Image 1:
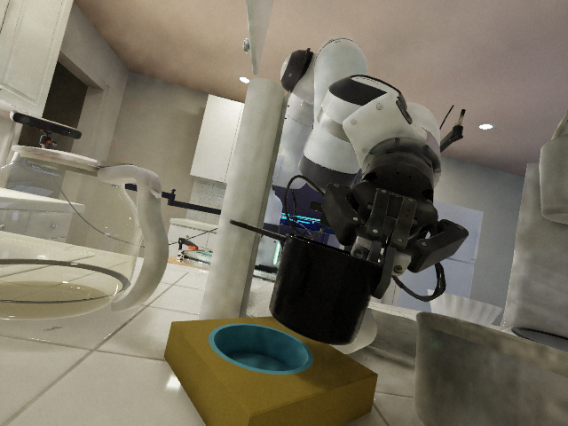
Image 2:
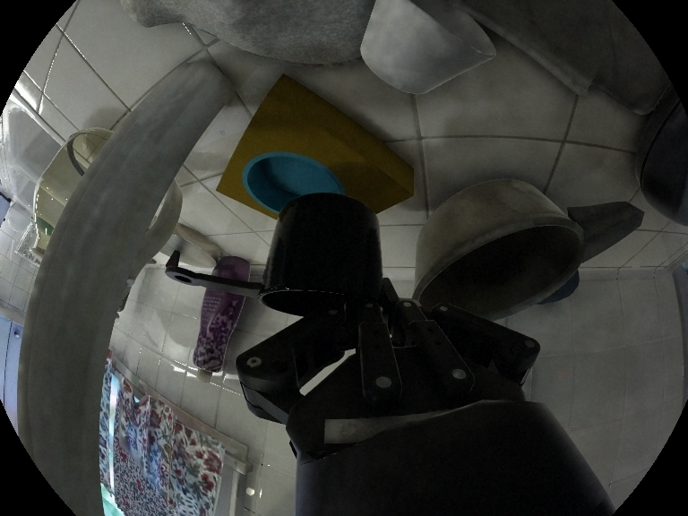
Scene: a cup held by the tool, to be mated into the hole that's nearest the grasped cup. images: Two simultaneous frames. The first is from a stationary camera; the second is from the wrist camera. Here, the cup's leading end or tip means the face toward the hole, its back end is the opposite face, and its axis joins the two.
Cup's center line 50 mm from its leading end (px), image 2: x=322, y=290
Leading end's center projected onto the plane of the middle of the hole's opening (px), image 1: x=303, y=356
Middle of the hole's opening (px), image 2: x=292, y=191
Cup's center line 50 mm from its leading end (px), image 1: x=329, y=262
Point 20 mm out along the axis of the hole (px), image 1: x=267, y=319
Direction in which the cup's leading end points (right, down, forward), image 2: [0.06, -0.91, 0.41]
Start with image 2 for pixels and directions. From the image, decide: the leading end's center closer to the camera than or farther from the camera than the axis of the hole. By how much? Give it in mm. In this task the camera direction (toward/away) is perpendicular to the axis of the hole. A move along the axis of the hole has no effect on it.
Closer, 11.3 mm
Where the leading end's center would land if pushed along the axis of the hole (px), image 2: x=335, y=193
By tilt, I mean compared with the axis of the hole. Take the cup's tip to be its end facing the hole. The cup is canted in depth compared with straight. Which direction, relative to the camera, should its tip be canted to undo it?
Toward the camera
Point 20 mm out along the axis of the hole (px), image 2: x=285, y=211
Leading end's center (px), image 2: x=329, y=221
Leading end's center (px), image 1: x=310, y=323
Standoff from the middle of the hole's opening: 25.4 mm
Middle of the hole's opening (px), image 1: x=261, y=344
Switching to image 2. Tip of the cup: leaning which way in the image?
Left
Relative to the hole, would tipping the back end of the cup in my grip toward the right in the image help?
No
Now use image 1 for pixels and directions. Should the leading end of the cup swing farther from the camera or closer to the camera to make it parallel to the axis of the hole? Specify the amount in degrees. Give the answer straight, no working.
Closer, 1°
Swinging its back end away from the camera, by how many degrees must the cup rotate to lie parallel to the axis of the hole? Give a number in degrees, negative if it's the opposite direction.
1
